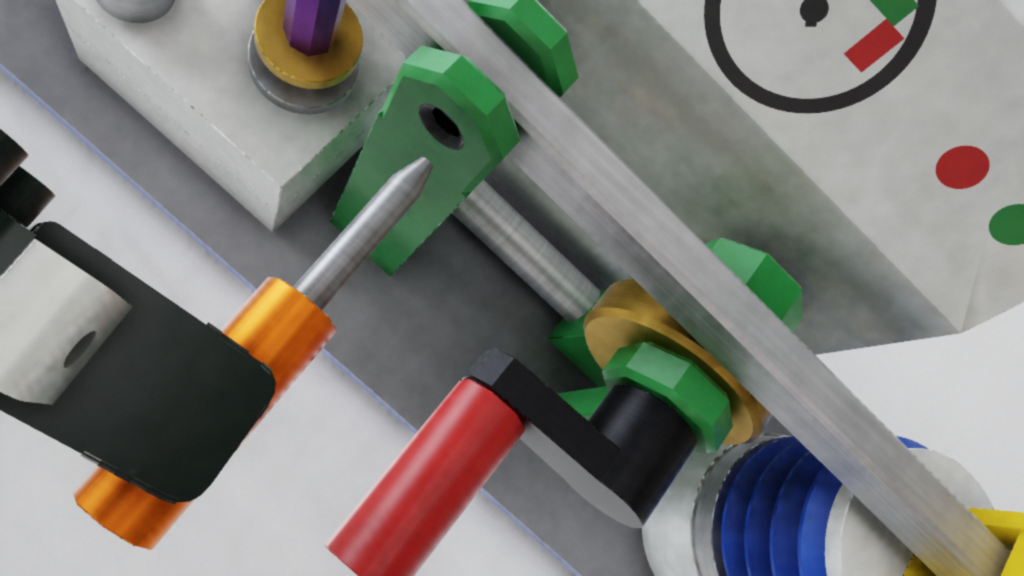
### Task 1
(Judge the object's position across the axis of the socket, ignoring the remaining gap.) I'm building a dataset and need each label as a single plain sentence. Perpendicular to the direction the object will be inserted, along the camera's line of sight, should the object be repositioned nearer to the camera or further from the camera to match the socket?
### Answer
It should be repositioned further from the camera.
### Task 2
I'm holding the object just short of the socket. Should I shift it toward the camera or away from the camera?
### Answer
I should shift it away from the camera.
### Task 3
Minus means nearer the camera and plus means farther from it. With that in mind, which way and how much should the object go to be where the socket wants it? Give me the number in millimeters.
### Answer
+1.0 mm
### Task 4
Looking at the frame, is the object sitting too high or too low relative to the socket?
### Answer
Too low
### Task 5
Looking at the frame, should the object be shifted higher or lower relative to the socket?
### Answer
Higher
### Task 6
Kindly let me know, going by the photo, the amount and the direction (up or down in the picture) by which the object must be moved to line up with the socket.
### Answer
Up, 2.6 mm
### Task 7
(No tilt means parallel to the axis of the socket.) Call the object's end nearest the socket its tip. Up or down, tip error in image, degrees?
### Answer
Up 3°
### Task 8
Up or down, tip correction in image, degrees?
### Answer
Down 3°
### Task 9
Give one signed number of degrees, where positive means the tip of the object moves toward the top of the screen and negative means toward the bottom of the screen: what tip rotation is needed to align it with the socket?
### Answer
-3
